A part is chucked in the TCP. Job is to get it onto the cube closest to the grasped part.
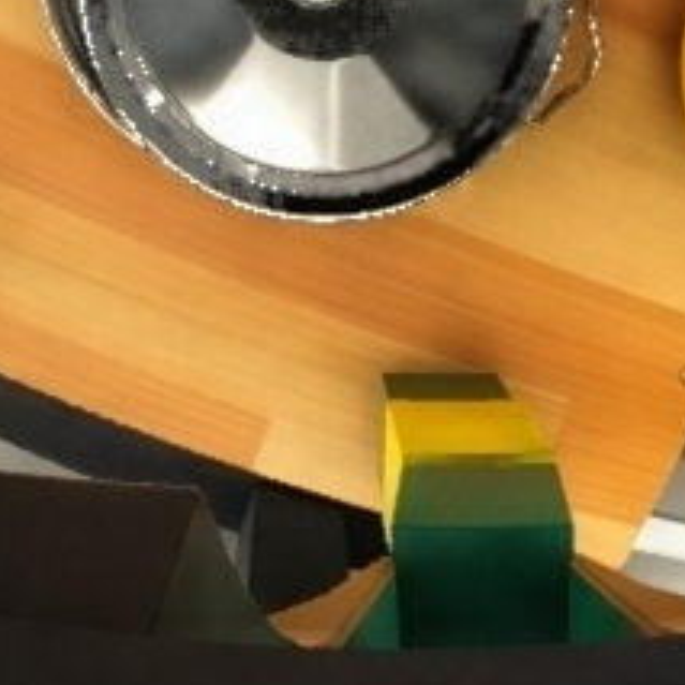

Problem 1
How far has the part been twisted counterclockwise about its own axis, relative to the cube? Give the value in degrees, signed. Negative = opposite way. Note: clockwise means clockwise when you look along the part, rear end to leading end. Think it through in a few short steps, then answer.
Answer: Across its leading end, its midline runs from [402, 531] to [556, 530]
Matched to the cube, that would run from [402, 527] to [556, 534]
So it's rolled about 3° counterclockwise
Final answer: +3
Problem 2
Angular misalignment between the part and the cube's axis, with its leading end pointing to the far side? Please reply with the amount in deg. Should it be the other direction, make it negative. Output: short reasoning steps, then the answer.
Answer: If it were straight, the part would be seen about 32° from end-on
It's seen about 25° from end-on
Its rear end leans 32 - 25 = 7° to the near side, so its leading end points to the far side
Final answer: +7
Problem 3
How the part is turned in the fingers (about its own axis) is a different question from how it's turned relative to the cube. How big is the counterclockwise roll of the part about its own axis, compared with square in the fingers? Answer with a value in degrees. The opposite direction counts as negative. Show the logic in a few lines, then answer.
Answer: Across its leading end, its midline runs from [402, 531] to [556, 530]
Square in the fingers, that would run from [402, 532] to [556, 529]
So it's rolled about 1° clockwise
Final answer: -1
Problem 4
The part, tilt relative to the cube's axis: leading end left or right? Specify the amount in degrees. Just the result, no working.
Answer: right, 7 deg
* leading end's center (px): [479, 532]
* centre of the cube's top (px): [475, 522]
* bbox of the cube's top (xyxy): [395, 452, 557, 587]
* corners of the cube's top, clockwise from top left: [401, 454], [557, 452], [544, 581], [395, 587]
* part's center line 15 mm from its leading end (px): [481, 567]
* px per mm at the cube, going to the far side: 4.3
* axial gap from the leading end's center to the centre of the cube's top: 4.3 mm
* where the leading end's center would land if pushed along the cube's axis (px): [475, 521]
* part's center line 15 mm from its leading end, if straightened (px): [495, 572]
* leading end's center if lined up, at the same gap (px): [479, 532]
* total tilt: 11 deg
